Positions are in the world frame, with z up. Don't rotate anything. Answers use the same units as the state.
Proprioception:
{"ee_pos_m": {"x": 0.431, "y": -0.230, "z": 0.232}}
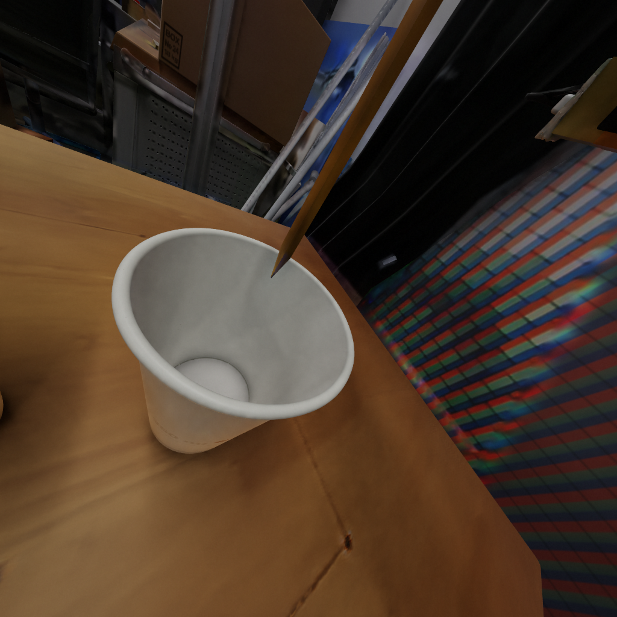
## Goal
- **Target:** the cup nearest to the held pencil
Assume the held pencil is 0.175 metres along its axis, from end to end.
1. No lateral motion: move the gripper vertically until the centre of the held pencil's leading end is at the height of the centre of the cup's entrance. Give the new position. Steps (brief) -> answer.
Now at {"x": 0.431, "y": -0.230, "z": 0.232}
Move by {"x": 0.000, "y": 0.000, "z": -0.001}
x: 0.431 + 0.000 = 0.431
y: -0.230 + 0.000 = -0.230
z: 0.232 - 0.001 = 0.231
Answer: {"x": 0.431, "y": -0.230, "z": 0.231}

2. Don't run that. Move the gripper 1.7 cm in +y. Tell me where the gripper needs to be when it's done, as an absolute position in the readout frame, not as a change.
{"x": 0.431, "y": -0.213, "z": 0.232}
